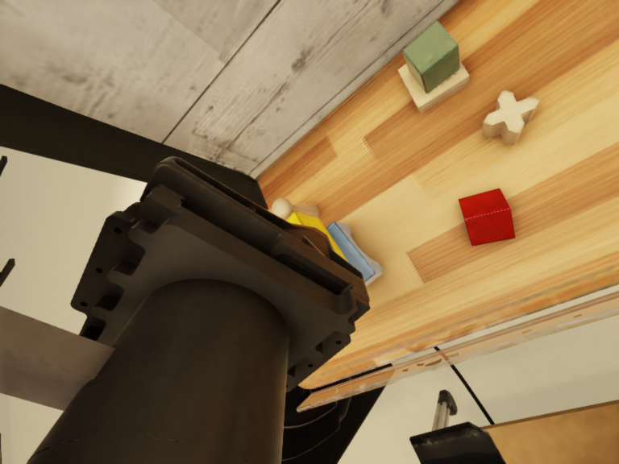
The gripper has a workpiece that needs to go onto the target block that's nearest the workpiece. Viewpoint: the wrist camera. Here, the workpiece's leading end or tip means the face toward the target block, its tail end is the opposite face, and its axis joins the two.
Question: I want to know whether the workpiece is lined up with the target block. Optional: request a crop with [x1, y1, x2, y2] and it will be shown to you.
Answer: [250, 190, 410, 350]
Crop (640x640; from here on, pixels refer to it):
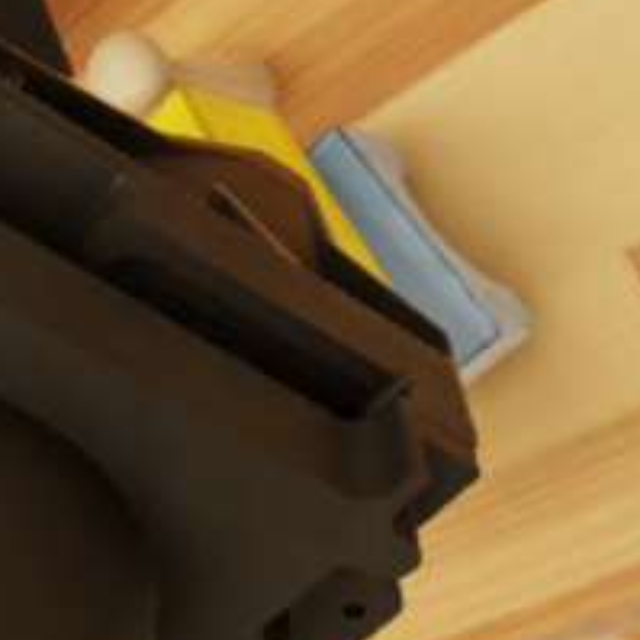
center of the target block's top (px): (367, 265)
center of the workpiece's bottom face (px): (301, 269)
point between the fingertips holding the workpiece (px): (224, 229)
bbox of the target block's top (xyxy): [247, 120, 505, 419]
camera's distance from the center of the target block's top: 24.1 cm
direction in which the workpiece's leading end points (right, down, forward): [0.67, 0.18, 0.72]
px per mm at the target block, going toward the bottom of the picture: 4.5
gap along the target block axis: 32.7 mm
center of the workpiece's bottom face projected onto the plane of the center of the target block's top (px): (369, 266)
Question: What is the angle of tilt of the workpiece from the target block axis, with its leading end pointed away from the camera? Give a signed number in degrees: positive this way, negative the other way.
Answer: -12
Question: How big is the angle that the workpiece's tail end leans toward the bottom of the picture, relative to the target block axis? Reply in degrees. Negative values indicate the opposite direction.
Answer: -7
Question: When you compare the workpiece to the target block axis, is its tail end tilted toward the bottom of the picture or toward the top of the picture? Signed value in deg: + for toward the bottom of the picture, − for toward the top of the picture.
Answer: -7
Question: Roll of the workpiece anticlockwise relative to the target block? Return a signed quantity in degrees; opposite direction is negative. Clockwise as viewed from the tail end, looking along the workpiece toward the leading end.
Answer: 2
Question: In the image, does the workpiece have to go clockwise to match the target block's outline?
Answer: Yes.
